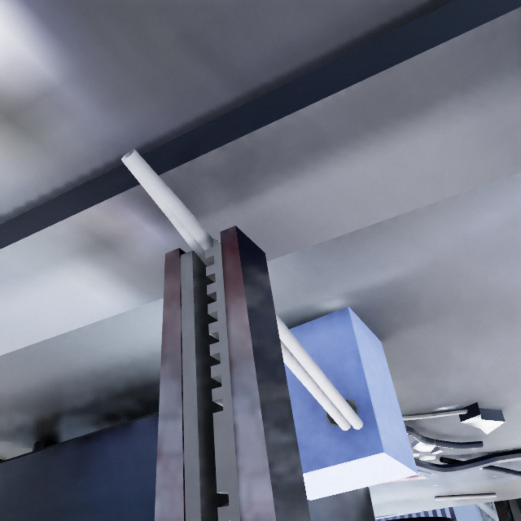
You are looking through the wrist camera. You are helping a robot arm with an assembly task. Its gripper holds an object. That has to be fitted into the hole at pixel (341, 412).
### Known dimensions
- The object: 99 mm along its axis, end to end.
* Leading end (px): [352, 426]
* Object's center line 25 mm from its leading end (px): [313, 379]
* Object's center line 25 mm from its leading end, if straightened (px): [315, 401]
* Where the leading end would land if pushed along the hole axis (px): [362, 432]

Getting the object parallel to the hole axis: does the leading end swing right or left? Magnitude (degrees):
1° left

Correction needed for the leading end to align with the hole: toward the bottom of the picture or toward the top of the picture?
Up

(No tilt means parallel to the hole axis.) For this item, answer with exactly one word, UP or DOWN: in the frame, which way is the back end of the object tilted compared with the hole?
UP

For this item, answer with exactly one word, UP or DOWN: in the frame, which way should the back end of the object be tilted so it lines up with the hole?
DOWN
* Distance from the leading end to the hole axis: 8.9 mm
